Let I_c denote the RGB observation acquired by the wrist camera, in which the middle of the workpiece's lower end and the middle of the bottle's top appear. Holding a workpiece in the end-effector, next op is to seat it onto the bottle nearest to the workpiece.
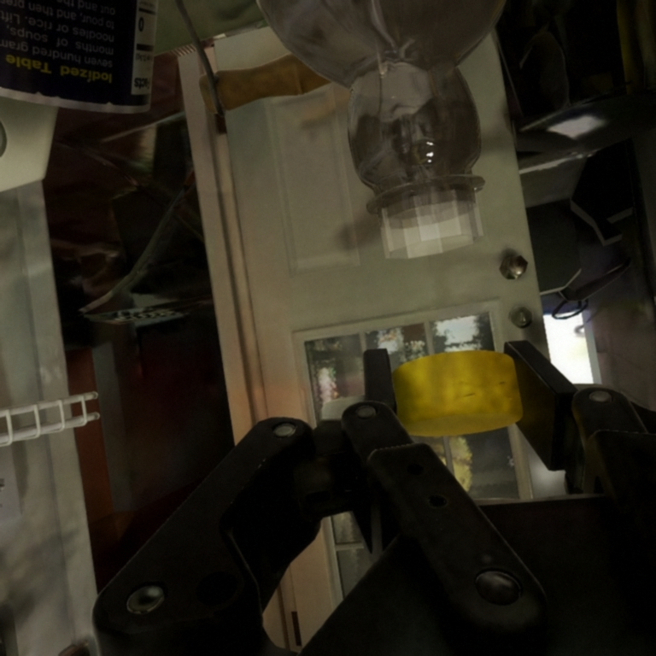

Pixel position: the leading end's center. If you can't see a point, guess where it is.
(451, 369)
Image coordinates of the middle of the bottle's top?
(433, 248)
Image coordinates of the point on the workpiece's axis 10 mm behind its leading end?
(456, 403)
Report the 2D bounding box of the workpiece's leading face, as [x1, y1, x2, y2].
[391, 349, 512, 385]
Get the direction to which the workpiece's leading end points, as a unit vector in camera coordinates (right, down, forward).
[-0.06, -0.93, 0.36]
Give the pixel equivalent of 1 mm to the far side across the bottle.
0.5
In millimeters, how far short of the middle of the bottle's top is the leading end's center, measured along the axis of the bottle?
35.7 mm
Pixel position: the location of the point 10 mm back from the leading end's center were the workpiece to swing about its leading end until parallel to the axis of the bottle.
(457, 404)
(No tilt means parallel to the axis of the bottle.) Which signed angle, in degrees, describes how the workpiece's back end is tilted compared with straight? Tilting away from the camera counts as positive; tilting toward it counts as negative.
-18.7°
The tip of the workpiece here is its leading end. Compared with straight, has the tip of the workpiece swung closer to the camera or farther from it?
farther
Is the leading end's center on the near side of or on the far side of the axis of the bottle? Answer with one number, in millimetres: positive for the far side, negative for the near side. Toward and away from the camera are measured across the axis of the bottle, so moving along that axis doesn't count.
-2.4
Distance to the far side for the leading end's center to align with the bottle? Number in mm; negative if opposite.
2.4
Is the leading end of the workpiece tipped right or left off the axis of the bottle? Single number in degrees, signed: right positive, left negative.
0.9
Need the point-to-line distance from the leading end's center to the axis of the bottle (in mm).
2.4
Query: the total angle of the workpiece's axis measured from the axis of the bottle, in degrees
18.8
